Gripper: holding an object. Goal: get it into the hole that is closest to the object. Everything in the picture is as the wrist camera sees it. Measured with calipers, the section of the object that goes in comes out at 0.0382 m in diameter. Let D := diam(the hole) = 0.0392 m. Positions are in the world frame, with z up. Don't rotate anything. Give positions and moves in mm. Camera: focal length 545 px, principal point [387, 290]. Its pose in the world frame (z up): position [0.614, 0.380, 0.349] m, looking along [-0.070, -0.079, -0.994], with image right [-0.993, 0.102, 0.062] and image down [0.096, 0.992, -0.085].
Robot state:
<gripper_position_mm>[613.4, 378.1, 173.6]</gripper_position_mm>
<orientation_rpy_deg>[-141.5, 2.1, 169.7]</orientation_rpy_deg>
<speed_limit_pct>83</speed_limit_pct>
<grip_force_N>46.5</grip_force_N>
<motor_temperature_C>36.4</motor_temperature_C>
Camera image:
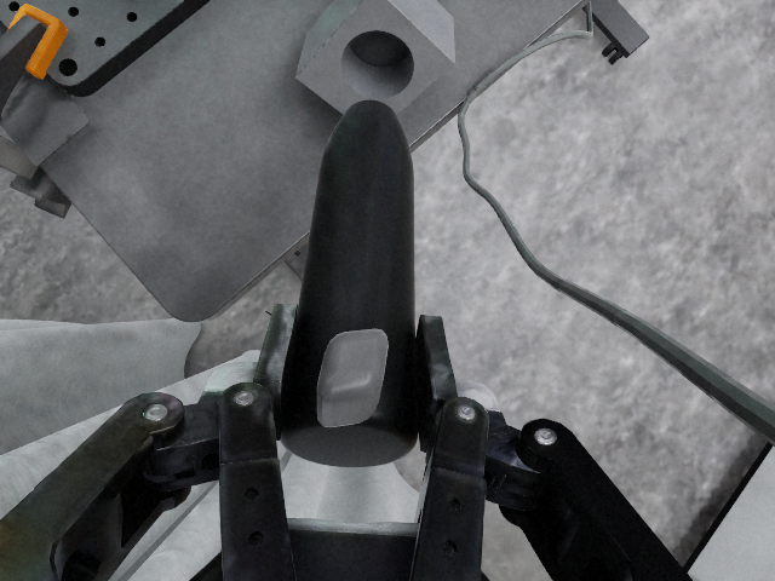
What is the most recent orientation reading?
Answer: [-141.5, 2.1, 169.7]
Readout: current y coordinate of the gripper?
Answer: 378.1
